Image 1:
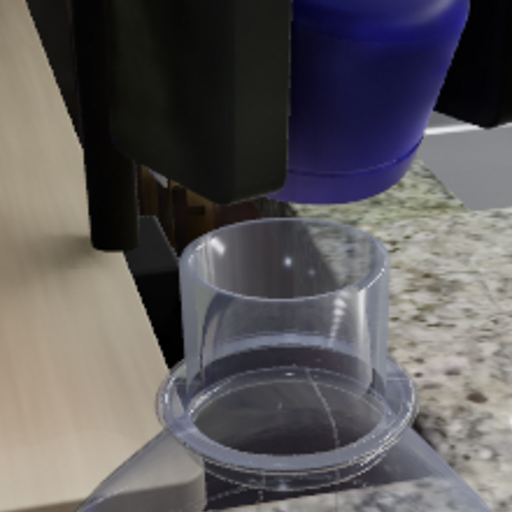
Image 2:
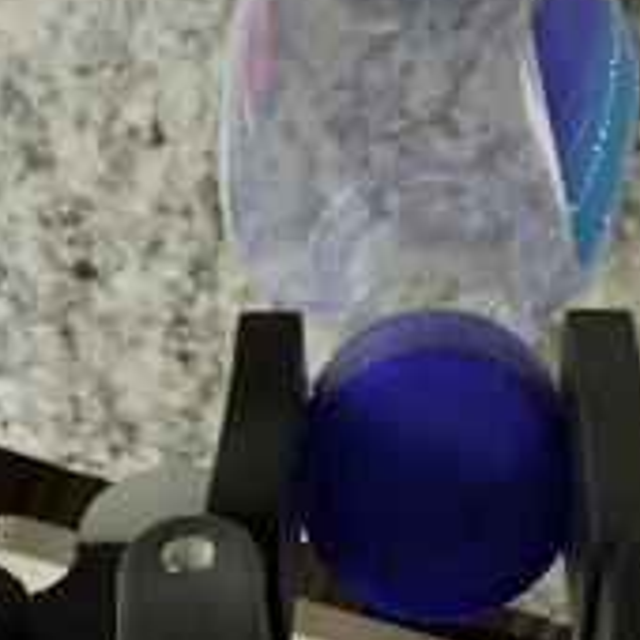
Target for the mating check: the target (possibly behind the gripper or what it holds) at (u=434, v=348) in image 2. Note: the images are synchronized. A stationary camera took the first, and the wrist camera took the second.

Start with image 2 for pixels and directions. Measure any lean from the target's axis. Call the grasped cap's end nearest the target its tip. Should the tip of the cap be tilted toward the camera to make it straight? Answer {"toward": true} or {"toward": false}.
{"toward": true}

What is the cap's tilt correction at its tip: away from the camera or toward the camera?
The tip needs 23° toward the camera.

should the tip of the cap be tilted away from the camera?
no
